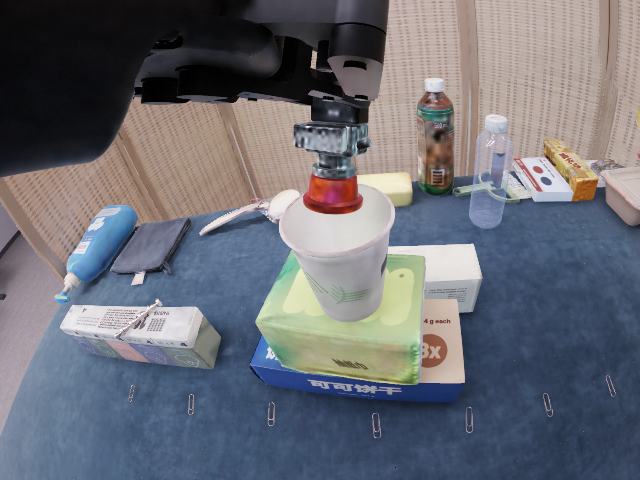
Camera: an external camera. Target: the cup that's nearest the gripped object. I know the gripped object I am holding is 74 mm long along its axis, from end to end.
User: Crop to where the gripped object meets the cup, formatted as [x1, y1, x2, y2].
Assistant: [250, 80, 480, 310]
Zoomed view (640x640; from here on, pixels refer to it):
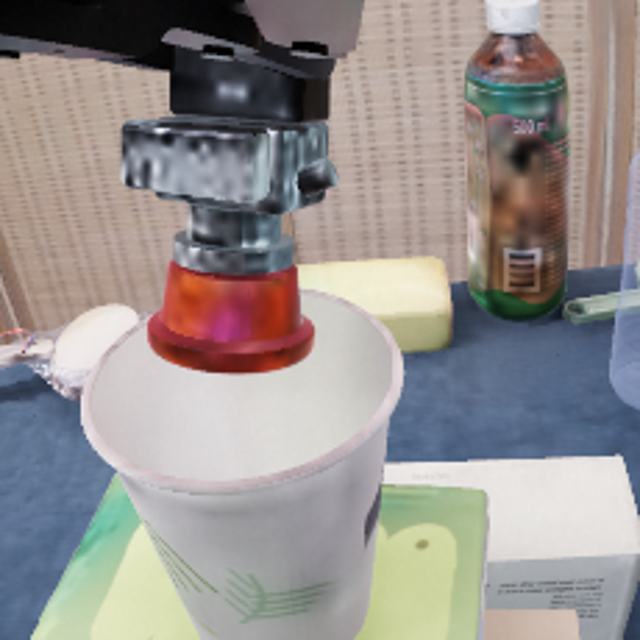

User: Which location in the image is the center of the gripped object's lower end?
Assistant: [230, 346]

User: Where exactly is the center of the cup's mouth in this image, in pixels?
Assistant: [239, 373]

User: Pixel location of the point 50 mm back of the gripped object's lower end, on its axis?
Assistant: [237, 119]

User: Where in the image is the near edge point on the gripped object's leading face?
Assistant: [242, 378]

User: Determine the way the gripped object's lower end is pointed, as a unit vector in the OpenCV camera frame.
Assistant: [-0.02, 0.89, 0.45]

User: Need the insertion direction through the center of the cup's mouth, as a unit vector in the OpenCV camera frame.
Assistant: [0.20, 0.74, 0.64]

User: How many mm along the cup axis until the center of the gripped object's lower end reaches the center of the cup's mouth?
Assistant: 7.0 mm

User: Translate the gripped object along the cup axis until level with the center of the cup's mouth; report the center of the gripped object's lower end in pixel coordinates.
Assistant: [235, 371]

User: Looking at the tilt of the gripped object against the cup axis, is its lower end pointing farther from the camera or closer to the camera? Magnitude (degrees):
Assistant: closer, 14°

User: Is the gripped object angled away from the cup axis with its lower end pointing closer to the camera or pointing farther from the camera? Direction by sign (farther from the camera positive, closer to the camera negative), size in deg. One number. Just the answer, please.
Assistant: -14

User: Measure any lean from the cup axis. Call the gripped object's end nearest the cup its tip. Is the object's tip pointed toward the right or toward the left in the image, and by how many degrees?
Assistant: Toward the left, 13°

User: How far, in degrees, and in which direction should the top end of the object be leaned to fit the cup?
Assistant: 13° to the left

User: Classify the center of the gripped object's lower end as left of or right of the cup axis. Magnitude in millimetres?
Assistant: left, 0.7 mm
